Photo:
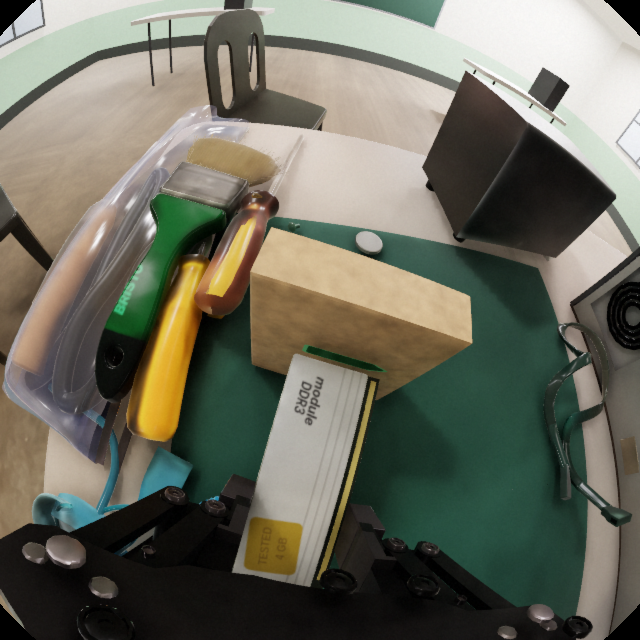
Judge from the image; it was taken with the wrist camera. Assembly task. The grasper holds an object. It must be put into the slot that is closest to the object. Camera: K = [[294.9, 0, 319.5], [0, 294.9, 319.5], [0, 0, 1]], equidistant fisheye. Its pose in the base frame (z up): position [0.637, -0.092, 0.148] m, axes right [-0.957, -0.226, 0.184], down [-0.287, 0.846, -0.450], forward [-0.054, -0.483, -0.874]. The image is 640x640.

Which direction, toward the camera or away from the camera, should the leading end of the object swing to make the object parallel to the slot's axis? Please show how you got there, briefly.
Leading end at (337, 367)
50 mm back along its center line: (298, 511)
If it were straight, that would be at (301, 516)
The difference has a component of 2.7 px away from the camera
At about 0.46 px/mm, that's 2.7 / 0.46 = 5.9 mm
Its tail end leans asin(5.9 / 50) = 7° that way, so its leading end points toward the camera
=> away

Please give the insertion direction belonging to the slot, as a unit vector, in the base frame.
[0.00, -1.00, 0.00]

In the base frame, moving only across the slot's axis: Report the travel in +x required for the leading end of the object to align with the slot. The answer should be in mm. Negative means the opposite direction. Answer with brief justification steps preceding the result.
Move right ≈ 2.5 mm, along [-0.98, 0.00, 0.18]
Move away from the camera ≈ 13.2 mm, along [-0.18, 0.00, -0.98]
x: 2.5 × -0.98 + 13.2 × -0.18 = -4.8 mm
=> -4.8

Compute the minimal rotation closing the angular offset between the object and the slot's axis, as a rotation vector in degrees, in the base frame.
[7, 0, 0]

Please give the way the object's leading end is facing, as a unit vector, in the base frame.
[-0.01, -0.99, 0.12]

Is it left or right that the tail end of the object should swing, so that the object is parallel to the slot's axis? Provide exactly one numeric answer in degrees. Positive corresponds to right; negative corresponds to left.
2

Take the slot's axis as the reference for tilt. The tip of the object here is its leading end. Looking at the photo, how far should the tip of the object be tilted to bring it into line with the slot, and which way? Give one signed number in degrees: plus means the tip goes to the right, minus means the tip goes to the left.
-2°

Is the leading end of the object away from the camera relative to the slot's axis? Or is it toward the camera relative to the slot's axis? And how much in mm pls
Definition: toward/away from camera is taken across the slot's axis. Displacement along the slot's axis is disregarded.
toward, 13.2 mm

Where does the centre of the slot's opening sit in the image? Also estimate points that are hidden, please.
(346, 360)

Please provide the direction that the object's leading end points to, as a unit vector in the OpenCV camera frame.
[0.25, -0.89, 0.37]

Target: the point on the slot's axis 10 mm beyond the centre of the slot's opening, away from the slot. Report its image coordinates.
(340, 384)

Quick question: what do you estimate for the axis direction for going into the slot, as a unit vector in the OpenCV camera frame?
[0.23, -0.85, 0.48]

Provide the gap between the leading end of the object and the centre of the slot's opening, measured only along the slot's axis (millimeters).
8.6 mm

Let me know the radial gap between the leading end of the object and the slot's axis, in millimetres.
13.4 mm
